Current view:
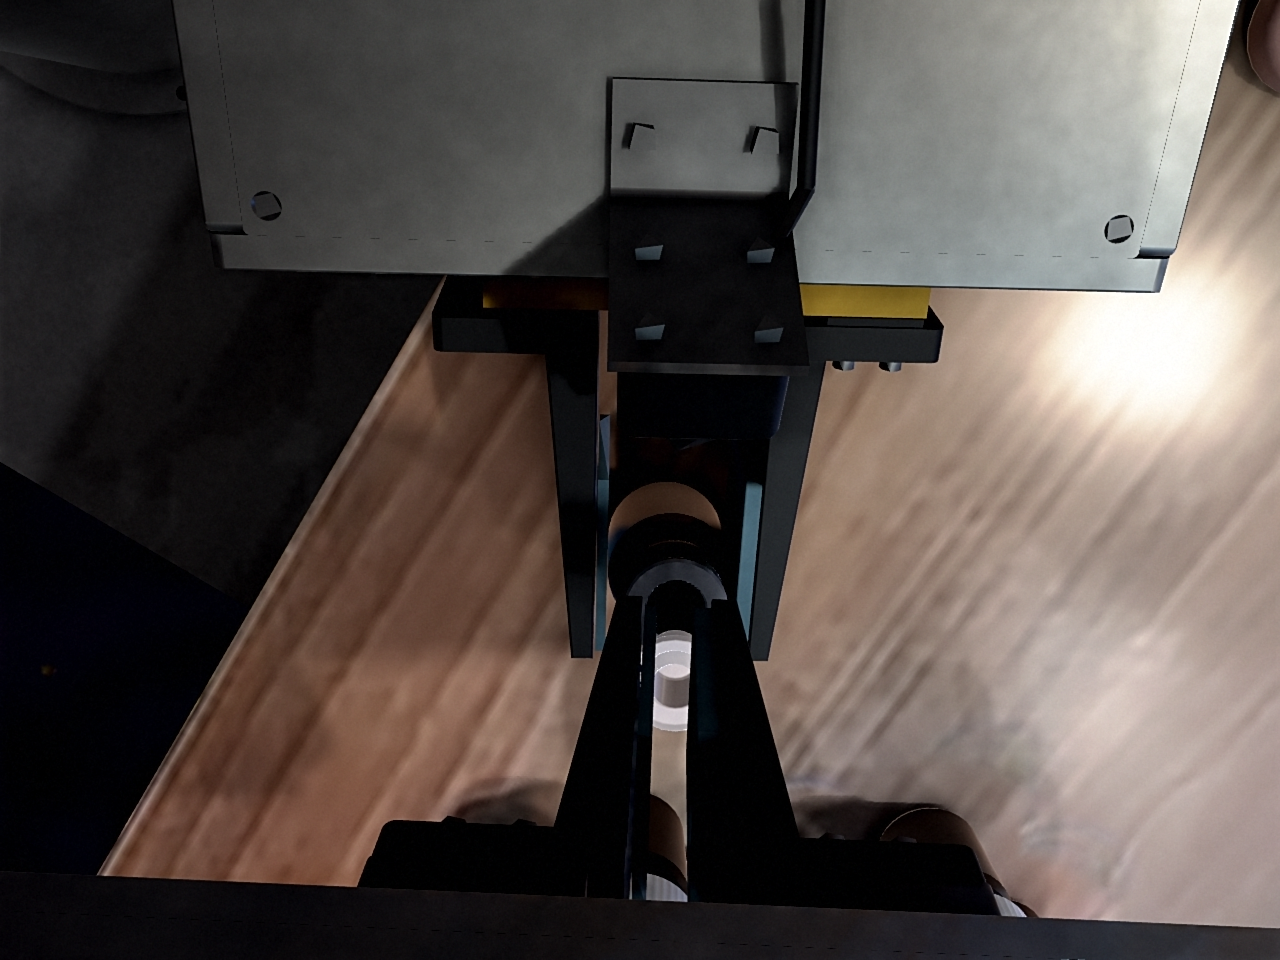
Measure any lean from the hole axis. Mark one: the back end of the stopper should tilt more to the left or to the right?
right
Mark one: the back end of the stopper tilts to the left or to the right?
left
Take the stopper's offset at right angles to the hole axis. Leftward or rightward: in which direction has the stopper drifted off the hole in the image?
Leftward
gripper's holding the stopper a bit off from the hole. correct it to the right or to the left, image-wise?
to the right
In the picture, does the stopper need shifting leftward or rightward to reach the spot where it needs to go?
It needs shifting rightward.
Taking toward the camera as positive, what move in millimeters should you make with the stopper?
6.2 mm
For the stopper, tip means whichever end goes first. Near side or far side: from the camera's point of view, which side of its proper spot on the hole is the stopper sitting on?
Far side
